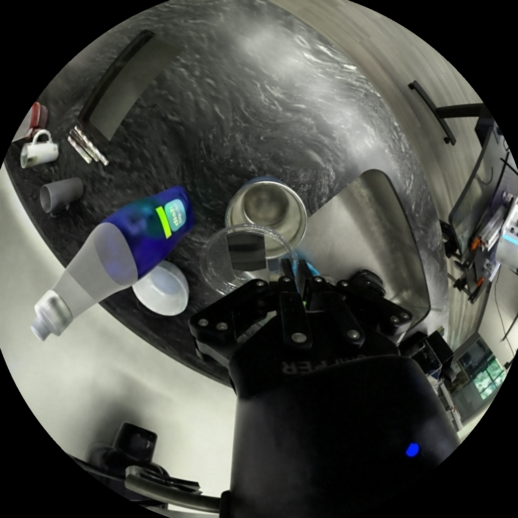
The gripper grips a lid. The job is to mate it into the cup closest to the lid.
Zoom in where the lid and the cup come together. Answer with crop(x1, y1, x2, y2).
crop(160, 150, 370, 360)
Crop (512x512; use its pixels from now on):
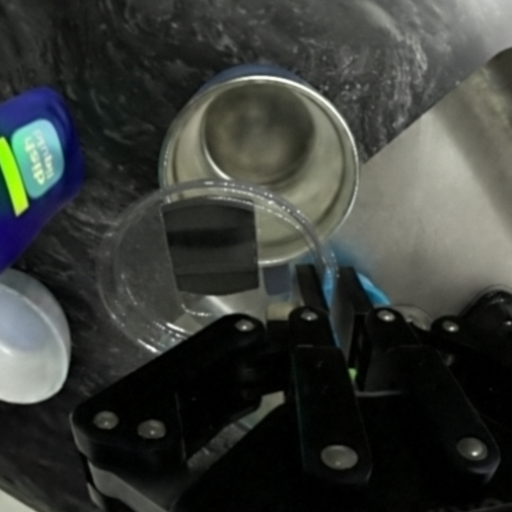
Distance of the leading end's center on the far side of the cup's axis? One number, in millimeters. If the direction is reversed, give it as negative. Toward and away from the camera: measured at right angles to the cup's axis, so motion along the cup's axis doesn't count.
+27
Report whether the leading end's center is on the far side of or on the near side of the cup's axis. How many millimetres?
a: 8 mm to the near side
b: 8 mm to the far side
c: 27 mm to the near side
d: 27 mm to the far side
d
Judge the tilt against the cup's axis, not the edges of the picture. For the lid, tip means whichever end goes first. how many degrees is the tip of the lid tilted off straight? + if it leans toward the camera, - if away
+10°
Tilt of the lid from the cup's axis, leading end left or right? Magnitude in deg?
0 degrees
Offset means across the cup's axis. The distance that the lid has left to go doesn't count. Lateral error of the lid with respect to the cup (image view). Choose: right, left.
Left
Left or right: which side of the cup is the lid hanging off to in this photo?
left
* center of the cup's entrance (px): (260, 177)
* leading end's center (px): (218, 267)
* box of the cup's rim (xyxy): [165, 82, 353, 261]
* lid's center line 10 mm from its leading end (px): (216, 284)
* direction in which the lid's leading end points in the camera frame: [0.03, -0.62, 0.79]
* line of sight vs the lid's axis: 39 degrees
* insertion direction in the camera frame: [0.01, -0.47, 0.88]
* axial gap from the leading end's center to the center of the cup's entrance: 35 mm
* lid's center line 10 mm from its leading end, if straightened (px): (216, 280)
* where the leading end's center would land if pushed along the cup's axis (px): (222, 231)
